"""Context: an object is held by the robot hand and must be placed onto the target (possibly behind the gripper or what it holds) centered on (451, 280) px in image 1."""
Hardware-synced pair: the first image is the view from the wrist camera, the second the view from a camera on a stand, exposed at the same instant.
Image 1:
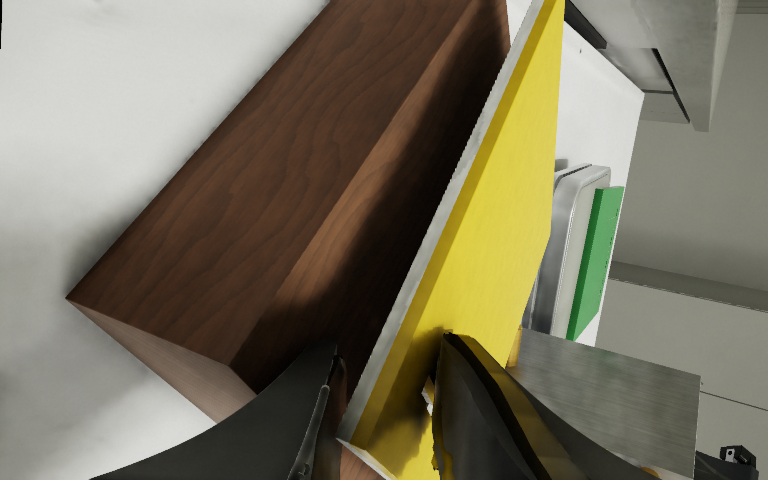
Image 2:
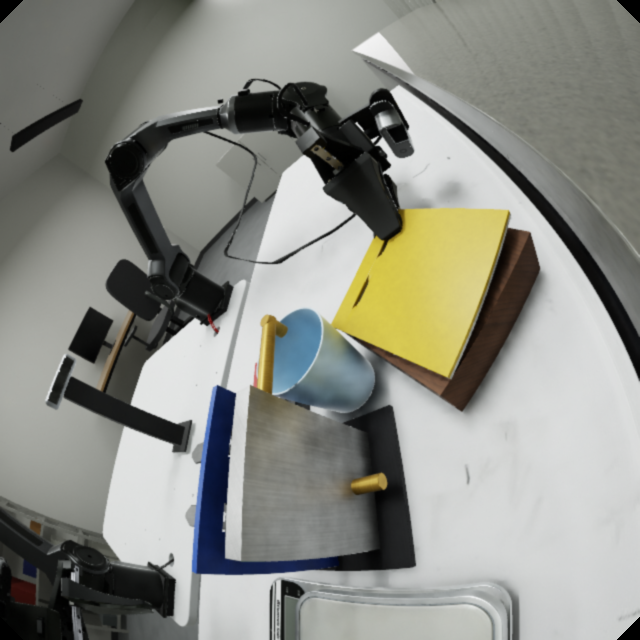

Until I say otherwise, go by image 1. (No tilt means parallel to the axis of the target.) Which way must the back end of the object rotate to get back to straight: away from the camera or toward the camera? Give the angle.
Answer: Toward the camera, 5.5°
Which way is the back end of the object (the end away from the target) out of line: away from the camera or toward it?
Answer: Away from the camera
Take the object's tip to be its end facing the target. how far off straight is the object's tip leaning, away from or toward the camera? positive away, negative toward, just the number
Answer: -5.5°
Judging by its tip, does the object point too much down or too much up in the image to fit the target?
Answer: up
